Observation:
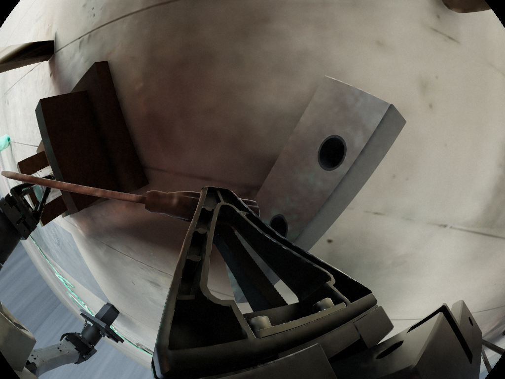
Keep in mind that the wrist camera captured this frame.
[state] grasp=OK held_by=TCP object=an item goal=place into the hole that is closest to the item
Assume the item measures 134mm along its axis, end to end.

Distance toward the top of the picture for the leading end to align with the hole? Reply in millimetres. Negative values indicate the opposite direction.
-7
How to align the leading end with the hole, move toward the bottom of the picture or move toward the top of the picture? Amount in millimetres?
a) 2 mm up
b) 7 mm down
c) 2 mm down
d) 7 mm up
b
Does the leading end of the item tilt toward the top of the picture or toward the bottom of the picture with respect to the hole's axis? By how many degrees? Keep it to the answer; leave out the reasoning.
up, 1°
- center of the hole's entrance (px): (277, 229)
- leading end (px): (255, 214)
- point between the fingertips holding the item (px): (211, 203)
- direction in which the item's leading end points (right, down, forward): [0.86, 0.15, 0.48]
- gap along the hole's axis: 14 mm
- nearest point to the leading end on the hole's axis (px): (255, 227)
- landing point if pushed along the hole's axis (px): (276, 217)
